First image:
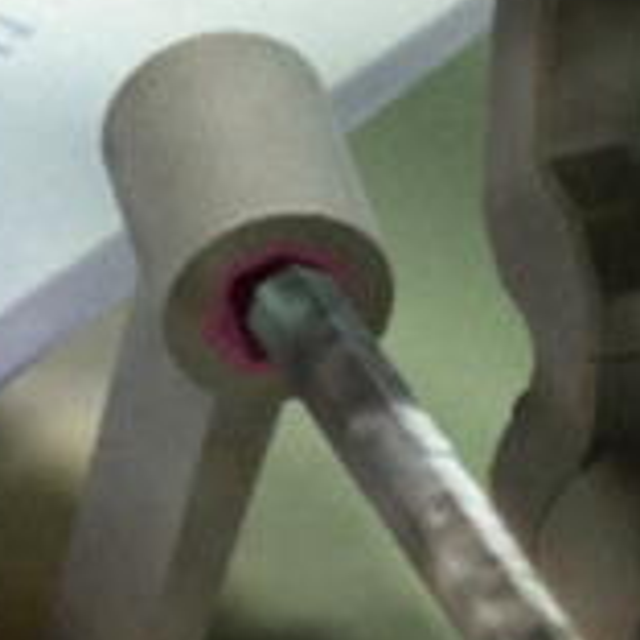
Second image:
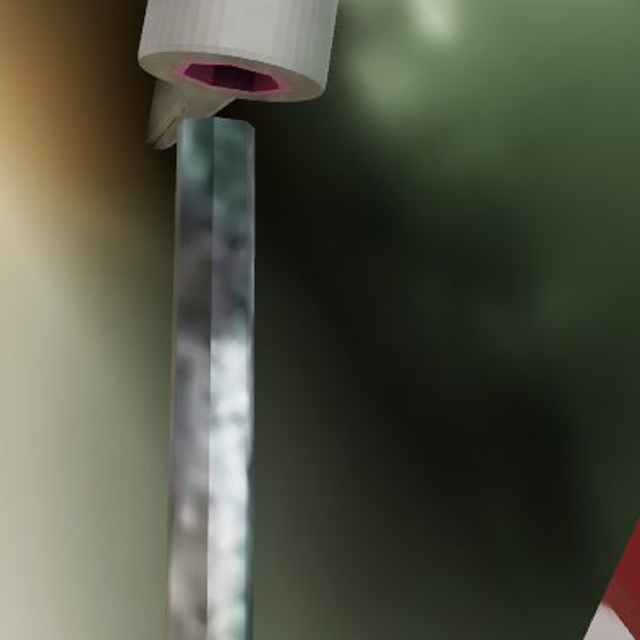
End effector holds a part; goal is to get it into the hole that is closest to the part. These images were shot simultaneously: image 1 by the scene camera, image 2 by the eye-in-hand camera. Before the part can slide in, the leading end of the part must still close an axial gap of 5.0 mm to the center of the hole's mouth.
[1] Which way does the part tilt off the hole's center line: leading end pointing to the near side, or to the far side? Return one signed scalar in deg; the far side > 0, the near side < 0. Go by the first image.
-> -3
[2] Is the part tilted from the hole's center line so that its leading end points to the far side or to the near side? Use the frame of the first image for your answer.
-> near side
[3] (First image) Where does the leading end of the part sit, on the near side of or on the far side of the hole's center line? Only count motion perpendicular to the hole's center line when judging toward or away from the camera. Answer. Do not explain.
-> near side
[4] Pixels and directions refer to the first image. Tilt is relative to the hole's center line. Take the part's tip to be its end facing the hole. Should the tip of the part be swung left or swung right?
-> It should be swung right.
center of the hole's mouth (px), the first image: [279, 309]
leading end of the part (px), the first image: [292, 302]
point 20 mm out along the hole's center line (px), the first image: [342, 489]
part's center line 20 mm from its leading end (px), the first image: [399, 481]
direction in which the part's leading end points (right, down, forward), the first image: [-0.32, -0.62, 0.72]
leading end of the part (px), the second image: [216, 124]
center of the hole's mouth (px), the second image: [230, 78]
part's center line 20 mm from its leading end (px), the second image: [211, 378]
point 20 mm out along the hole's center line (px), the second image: [191, 311]
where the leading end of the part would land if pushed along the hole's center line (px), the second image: [225, 65]
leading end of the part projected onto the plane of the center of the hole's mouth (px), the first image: [276, 259]
